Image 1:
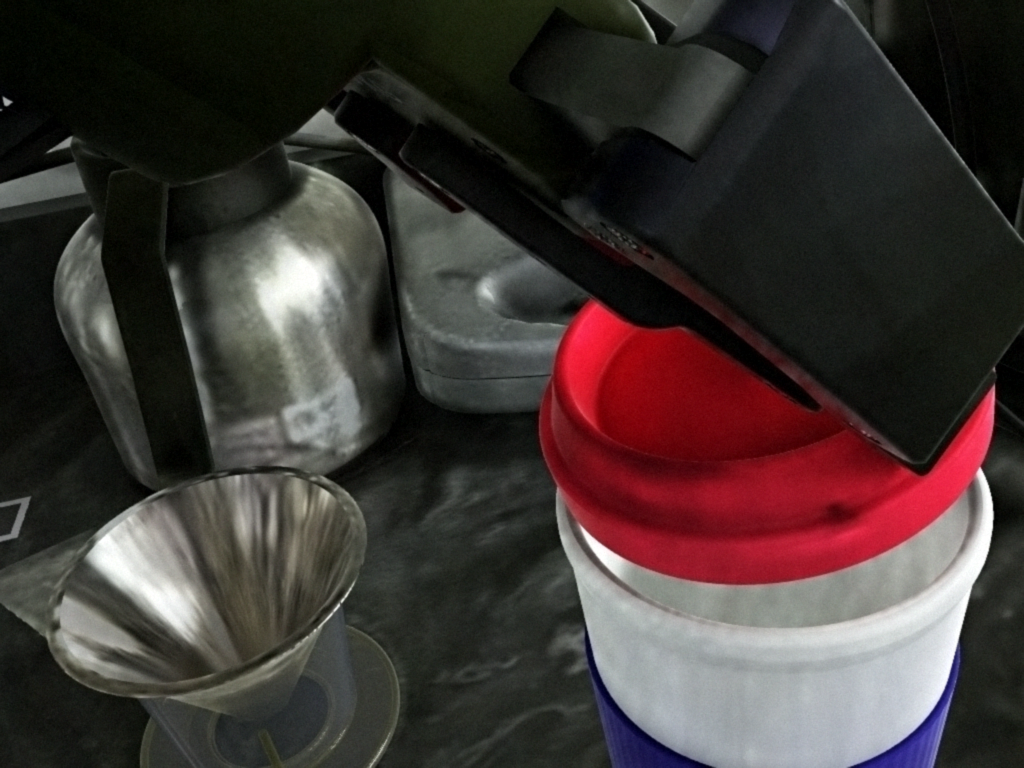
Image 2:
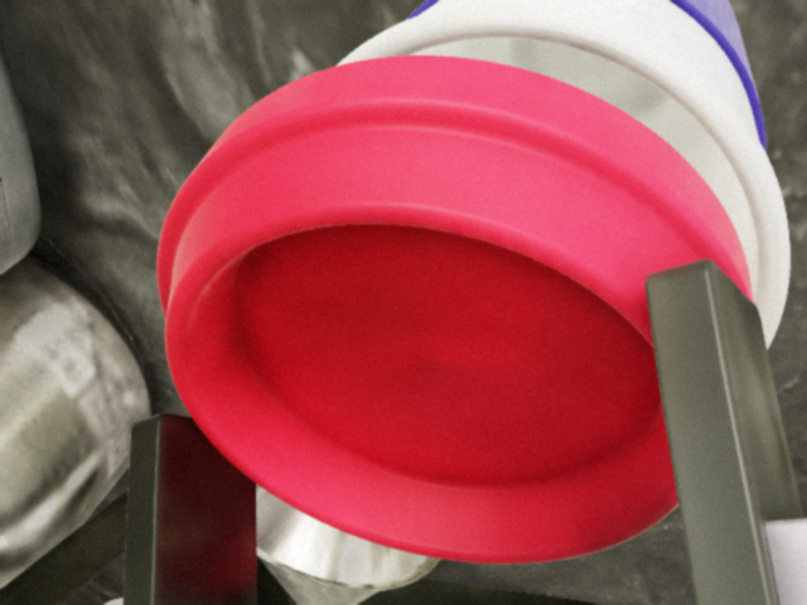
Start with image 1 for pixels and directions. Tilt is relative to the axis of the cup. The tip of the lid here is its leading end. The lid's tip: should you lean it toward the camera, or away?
toward

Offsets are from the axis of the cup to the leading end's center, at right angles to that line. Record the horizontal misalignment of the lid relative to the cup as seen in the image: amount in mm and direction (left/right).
0.9 mm left

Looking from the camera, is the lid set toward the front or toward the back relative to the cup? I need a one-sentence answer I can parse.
It is set toward the back.

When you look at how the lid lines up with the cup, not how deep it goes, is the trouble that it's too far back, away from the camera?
Yes

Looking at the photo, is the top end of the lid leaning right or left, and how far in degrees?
Left, 9°

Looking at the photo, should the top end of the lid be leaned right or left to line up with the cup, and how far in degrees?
Right, 9°

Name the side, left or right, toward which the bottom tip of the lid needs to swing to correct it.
left
